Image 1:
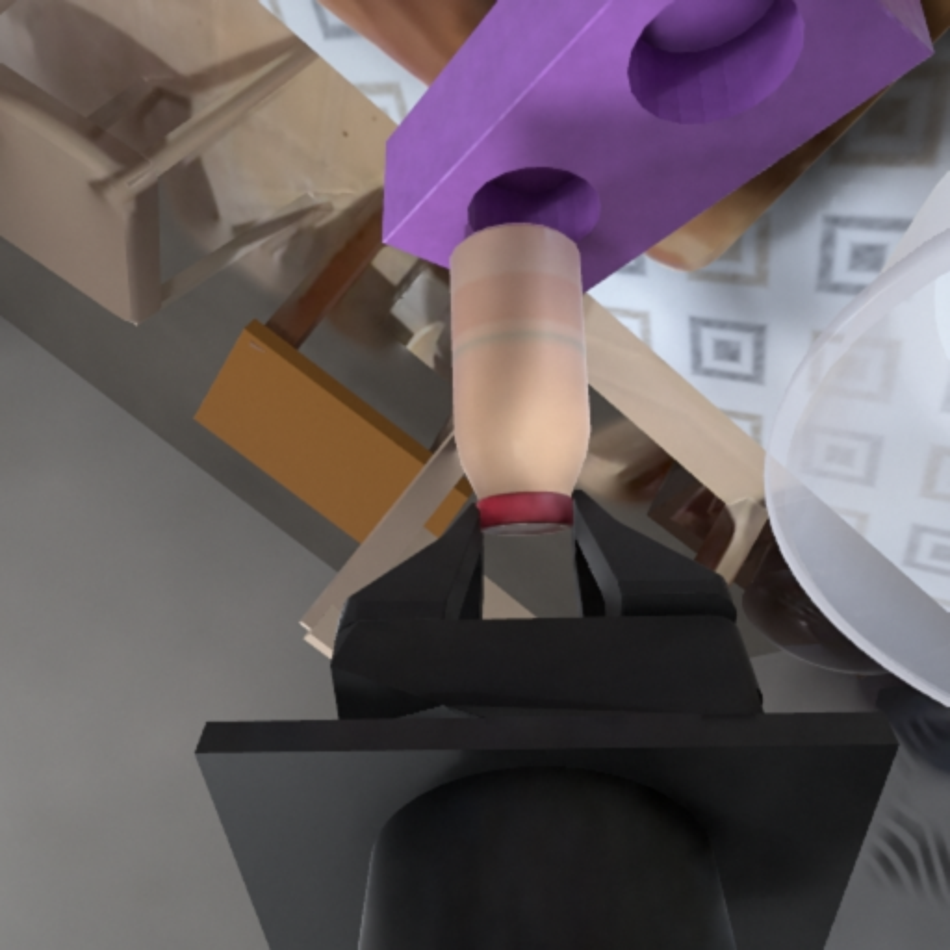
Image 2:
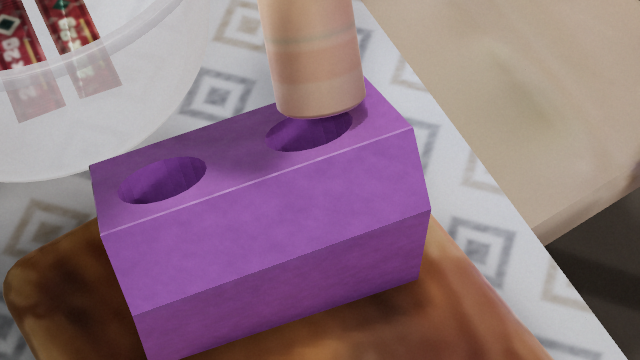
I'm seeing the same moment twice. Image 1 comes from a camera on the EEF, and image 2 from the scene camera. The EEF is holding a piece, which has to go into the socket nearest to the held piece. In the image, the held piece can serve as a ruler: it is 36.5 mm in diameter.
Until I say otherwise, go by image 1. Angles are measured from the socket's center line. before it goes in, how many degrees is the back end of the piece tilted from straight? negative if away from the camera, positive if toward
-8°
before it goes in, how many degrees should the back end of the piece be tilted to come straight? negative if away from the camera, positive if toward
+8°
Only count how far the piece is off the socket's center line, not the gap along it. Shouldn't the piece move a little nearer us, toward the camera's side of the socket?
Yes
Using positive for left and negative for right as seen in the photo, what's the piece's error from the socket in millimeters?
+6.0 mm
